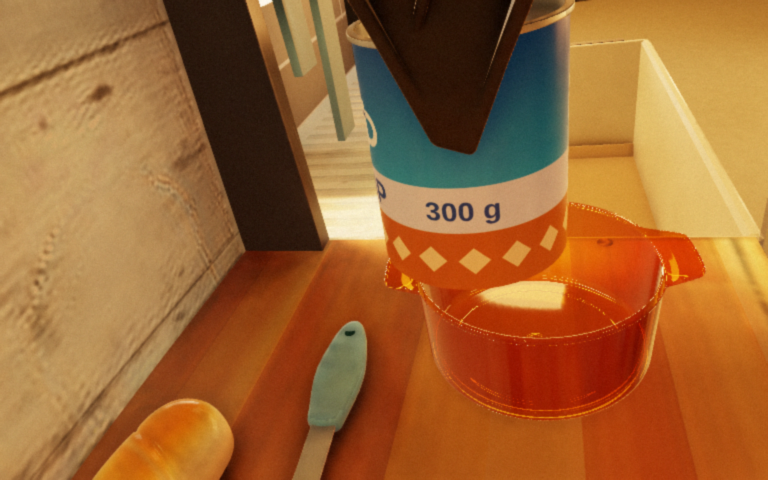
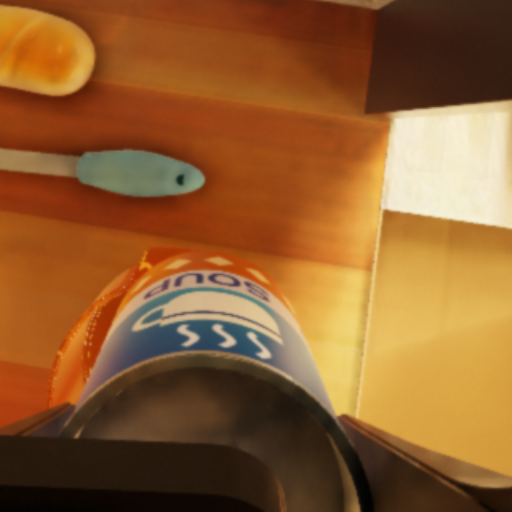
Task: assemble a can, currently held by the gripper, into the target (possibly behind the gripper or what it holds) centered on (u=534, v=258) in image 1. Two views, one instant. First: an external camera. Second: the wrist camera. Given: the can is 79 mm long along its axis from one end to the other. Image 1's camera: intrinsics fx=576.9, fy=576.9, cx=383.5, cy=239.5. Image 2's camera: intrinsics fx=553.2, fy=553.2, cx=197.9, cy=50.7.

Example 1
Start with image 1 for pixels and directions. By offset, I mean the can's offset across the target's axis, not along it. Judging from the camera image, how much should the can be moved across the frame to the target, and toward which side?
20.6 mm toward the right
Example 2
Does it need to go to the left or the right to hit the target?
right
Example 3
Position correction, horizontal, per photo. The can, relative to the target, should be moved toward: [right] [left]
Right
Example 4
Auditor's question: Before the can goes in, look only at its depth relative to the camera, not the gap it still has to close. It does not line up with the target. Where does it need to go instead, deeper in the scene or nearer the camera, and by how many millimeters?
Nearer the camera, 11.4 mm
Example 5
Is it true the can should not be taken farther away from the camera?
Yes
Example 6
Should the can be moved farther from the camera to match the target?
No
